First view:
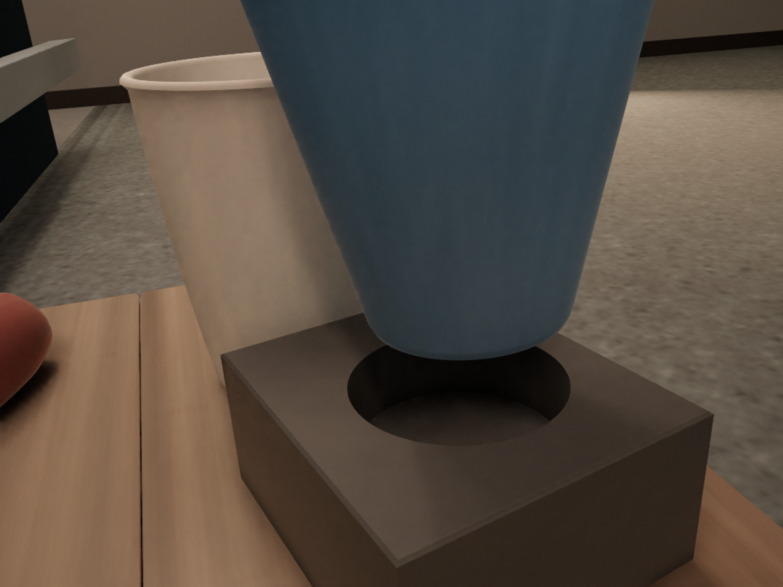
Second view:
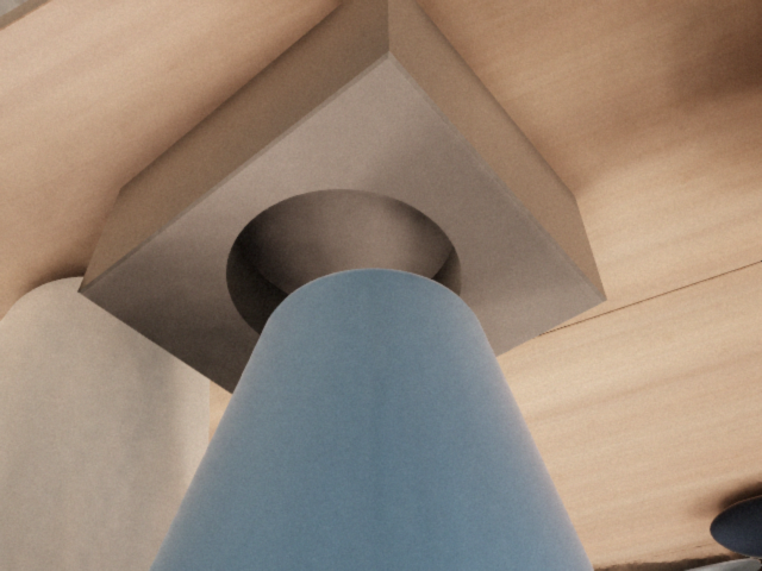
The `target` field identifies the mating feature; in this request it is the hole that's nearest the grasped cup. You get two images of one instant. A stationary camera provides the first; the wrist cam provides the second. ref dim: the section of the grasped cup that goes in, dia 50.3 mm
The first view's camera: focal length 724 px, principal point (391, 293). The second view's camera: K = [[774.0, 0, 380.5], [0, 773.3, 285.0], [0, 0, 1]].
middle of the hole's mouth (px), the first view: (457, 380)
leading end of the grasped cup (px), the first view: (468, 316)
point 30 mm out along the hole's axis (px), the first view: (454, 258)
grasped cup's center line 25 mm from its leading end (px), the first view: (460, 203)
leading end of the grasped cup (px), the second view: (373, 339)
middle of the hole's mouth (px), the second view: (344, 284)
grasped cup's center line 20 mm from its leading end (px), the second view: (373, 425)
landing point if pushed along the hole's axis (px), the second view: (373, 273)
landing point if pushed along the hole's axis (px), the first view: (469, 395)
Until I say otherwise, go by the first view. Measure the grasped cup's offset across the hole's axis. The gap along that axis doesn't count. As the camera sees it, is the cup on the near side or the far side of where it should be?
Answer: the near side
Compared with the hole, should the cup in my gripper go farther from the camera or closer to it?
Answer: It should go farther from the camera.
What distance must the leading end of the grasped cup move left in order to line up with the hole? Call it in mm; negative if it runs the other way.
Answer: 2.7
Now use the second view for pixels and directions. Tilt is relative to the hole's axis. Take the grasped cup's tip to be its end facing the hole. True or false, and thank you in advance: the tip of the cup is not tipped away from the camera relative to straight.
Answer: True
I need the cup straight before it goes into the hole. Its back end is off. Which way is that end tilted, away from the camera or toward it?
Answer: Away from the camera.
